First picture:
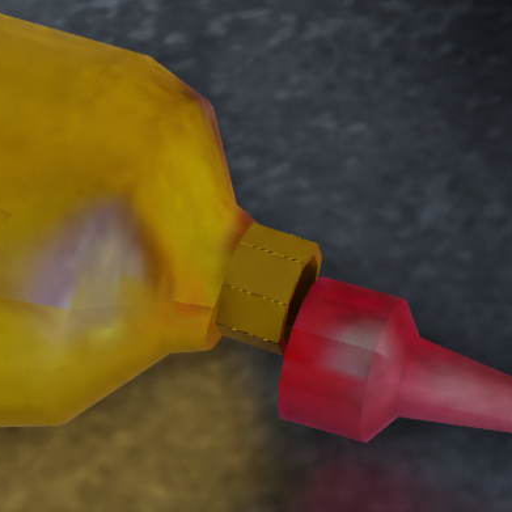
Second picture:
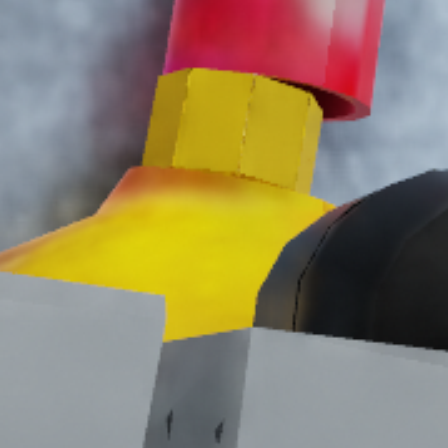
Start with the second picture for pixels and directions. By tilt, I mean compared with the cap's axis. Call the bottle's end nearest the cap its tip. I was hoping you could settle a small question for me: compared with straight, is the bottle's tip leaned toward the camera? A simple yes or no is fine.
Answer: No
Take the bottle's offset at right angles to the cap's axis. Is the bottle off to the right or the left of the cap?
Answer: It's off to the left.
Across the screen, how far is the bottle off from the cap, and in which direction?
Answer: 2 mm to the left
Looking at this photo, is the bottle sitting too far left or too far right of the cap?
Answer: It's sitting too far left.
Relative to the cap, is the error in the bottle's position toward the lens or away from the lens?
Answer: Toward the lens
